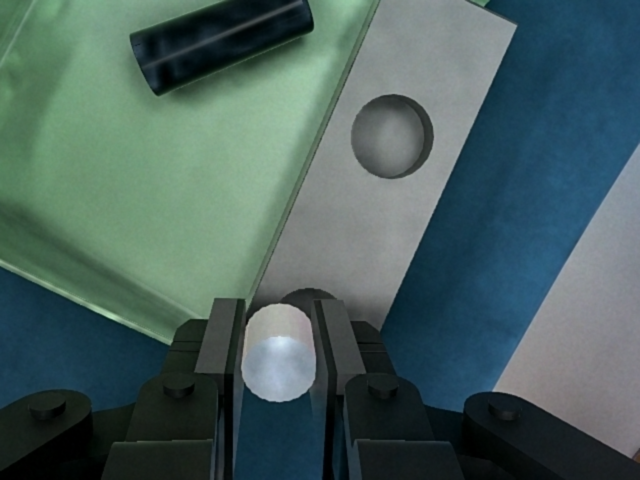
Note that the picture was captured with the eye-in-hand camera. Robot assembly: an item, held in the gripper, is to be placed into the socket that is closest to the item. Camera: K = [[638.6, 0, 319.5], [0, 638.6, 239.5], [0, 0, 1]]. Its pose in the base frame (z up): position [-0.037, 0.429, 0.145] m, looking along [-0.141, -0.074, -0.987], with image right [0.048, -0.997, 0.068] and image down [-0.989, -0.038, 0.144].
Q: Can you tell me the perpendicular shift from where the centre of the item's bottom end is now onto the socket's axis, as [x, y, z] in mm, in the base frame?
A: [0.2, -7.1, 0.0]

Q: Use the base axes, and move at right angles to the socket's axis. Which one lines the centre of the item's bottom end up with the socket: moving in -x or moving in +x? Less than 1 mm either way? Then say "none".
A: none

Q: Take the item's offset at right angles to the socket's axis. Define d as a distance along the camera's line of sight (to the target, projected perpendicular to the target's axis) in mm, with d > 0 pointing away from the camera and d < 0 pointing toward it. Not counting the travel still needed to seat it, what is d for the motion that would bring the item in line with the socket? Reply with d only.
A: 1

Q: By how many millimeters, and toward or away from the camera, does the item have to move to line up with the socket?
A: 1 mm away from the camera.

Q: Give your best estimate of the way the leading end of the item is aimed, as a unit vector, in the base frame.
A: [0.17, 0.00, -0.99]

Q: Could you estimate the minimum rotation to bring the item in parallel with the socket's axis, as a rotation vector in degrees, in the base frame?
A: [0, 10, 0]

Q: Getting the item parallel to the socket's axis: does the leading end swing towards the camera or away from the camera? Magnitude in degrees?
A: Away, 9.6°

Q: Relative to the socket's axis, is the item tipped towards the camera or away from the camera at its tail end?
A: Away
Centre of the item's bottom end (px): [279, 334]
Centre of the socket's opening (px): [308, 327]
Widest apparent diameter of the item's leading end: 69 px
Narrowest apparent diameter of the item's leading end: 62 px
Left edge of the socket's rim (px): [268, 332]
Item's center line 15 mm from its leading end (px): [279, 367]
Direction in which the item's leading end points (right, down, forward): [-0.06, -0.31, 0.95]
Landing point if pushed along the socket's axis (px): [279, 327]
